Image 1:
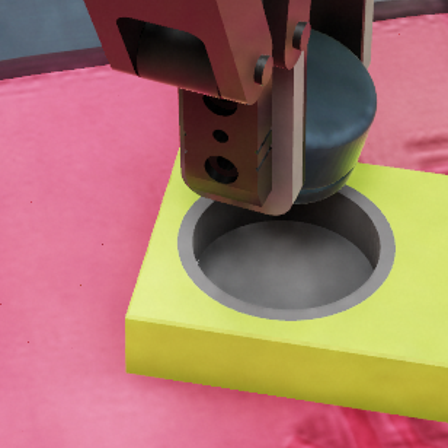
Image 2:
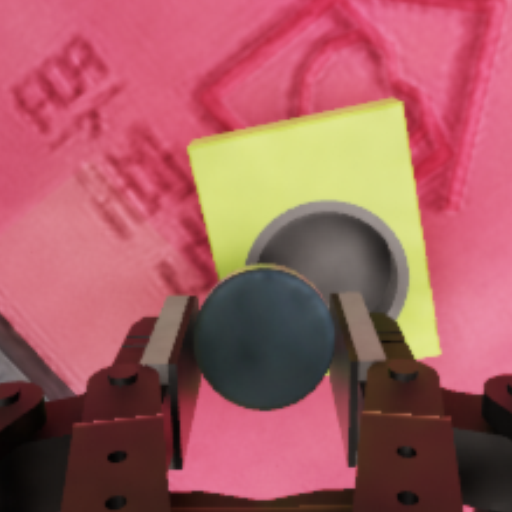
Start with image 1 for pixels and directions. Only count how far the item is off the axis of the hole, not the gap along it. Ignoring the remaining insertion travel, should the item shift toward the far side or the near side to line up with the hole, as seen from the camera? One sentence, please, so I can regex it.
It should shift toward the near side.
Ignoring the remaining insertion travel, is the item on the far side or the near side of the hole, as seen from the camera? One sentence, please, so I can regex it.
It is on the far side.
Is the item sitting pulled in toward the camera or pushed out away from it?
Pushed out away from the camera, 17.2 mm.
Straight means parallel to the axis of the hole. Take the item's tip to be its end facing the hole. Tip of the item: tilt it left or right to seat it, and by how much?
Right by 14°
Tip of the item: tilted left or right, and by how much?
Left by 14°
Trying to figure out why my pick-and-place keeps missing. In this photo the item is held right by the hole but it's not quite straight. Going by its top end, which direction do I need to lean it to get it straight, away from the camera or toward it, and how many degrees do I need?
Away from the camera, 6°
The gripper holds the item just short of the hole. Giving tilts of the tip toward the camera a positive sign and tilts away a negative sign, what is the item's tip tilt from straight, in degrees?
-6°
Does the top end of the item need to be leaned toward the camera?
No
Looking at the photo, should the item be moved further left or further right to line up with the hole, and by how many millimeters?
Further right, 3.1 mm
